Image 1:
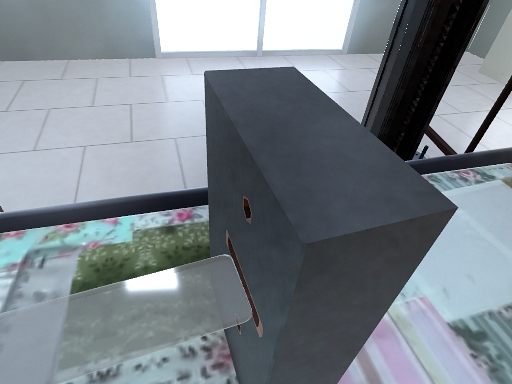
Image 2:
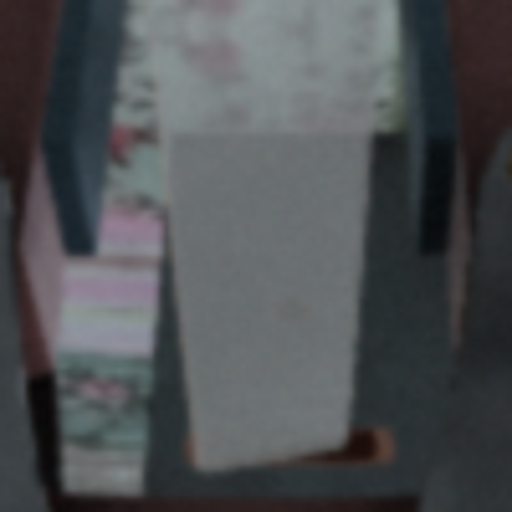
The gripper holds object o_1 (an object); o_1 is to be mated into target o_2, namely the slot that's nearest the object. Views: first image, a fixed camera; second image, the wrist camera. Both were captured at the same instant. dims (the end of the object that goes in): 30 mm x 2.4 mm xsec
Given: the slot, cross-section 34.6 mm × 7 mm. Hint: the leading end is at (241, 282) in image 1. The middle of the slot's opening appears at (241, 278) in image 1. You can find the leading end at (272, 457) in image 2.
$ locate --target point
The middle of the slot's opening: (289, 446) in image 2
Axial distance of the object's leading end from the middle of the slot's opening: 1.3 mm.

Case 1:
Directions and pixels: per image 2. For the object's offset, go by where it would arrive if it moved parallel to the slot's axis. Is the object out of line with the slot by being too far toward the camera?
Yes

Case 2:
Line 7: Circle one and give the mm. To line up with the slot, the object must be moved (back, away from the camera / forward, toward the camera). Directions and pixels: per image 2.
Back, away from the camera, 2.8 mm

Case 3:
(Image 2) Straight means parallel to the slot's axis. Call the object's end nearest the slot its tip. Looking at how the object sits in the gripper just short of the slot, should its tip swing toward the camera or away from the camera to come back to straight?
Its tip should swing 5° away from the camera.

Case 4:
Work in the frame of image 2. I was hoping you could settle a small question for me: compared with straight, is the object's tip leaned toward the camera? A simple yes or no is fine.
Yes

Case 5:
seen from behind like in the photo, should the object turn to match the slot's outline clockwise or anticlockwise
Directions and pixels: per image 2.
clockwise

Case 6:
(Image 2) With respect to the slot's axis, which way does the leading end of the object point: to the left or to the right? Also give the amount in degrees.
1° left
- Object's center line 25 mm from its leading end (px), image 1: (163, 305)
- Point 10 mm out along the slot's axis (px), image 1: (212, 285)
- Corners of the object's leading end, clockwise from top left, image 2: (198, 465), (342, 439), (345, 449), (200, 475)
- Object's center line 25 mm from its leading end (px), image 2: (271, 401)
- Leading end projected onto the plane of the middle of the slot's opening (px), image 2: (272, 460)
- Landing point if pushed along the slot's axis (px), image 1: (245, 281)
